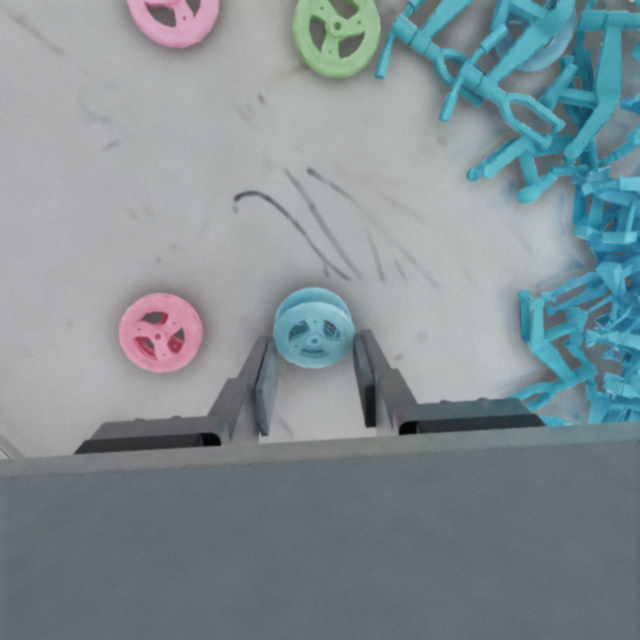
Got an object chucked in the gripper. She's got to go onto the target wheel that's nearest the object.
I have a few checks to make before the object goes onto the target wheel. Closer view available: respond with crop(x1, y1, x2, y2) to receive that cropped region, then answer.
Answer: crop(230, 260, 390, 420)
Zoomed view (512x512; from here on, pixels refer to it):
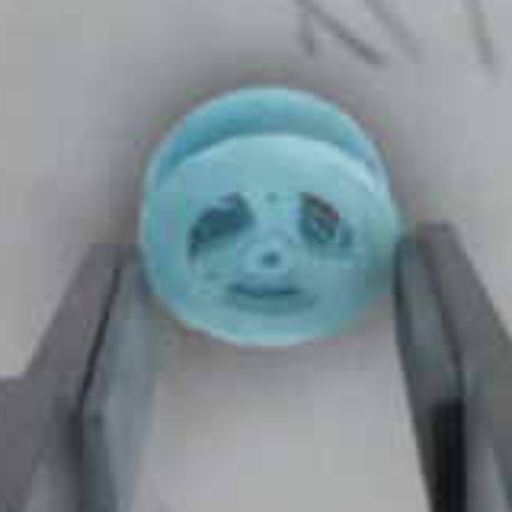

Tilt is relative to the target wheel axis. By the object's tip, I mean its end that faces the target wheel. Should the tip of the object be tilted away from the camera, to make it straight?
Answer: Yes

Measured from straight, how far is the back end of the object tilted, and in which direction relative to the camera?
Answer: 23°, away from the camera

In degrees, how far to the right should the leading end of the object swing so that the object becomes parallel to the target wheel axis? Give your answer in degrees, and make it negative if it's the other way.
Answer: -7

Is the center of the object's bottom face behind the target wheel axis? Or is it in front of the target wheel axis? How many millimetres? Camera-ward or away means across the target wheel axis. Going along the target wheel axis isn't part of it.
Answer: behind, 0.5 mm
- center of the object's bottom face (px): (269, 231)
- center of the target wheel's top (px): (266, 215)
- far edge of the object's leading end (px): (294, 321)
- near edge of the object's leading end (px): (241, 130)
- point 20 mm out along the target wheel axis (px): (276, 262)
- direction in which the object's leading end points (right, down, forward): [-0.03, -0.62, 0.79]
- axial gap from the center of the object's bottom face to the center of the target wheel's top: 5.7 mm
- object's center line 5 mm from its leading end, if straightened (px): (272, 243)
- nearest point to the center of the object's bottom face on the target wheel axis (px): (269, 227)
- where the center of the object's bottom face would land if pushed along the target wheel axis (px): (267, 219)
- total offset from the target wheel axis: 0.5 mm
